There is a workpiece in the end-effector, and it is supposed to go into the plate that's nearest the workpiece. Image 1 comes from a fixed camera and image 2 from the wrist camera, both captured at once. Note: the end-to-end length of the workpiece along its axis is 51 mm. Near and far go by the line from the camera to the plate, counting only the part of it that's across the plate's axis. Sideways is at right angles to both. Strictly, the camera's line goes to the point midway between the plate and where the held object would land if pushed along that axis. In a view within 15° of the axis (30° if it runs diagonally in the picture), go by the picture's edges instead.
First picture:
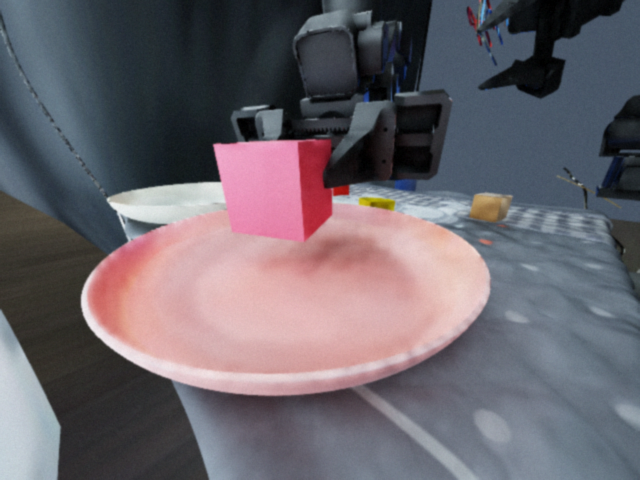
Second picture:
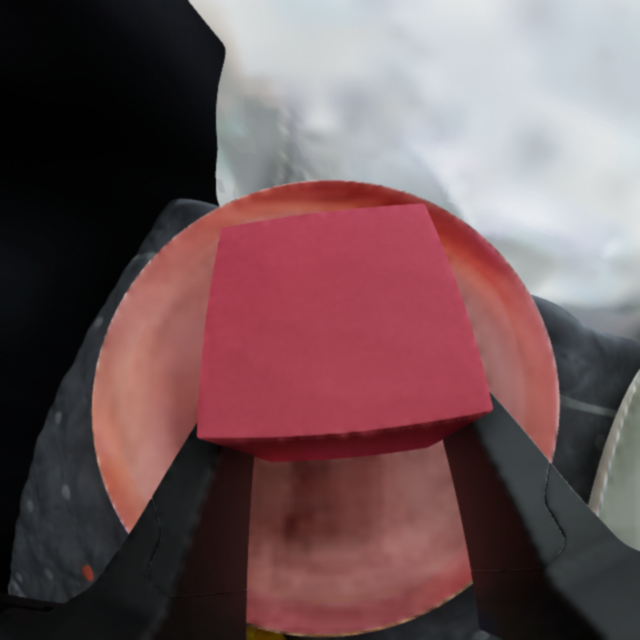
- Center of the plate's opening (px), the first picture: x=299, y=233
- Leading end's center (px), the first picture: x=286, y=223
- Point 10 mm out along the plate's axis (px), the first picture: x=299, y=218
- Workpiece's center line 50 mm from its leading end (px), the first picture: x=278, y=142
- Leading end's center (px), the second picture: x=342, y=383
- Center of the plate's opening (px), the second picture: x=302, y=369
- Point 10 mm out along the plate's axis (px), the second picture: x=297, y=361
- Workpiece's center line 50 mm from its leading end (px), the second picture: x=331, y=301
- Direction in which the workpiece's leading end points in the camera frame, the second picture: [0.11, 0.49, 0.87]
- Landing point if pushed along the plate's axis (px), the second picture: x=343, y=385
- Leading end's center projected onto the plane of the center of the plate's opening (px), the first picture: x=286, y=228

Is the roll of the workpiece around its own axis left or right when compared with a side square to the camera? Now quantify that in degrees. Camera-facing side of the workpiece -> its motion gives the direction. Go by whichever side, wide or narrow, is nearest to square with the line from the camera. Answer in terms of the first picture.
Left, 31 degrees

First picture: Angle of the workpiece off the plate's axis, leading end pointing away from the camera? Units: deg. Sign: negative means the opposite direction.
3

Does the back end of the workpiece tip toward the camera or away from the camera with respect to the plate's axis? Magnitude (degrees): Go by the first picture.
Toward, 3 degrees

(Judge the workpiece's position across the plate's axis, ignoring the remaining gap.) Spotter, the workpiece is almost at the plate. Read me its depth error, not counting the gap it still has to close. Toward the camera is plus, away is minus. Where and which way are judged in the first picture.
-12.7 mm

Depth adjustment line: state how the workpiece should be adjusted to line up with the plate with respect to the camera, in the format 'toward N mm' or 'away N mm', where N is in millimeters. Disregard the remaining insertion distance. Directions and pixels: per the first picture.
toward 12.7 mm

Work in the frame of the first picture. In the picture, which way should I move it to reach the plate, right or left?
right

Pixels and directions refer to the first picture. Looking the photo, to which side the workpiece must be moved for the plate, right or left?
Right

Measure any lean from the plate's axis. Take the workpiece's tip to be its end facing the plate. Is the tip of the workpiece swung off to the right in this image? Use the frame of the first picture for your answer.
Yes.

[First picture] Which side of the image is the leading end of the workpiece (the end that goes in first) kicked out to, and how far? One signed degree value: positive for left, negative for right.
-2°

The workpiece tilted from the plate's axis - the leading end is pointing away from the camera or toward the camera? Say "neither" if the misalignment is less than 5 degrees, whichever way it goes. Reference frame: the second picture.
neither

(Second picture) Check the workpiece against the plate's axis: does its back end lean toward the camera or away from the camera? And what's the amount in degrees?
Away, 4 degrees
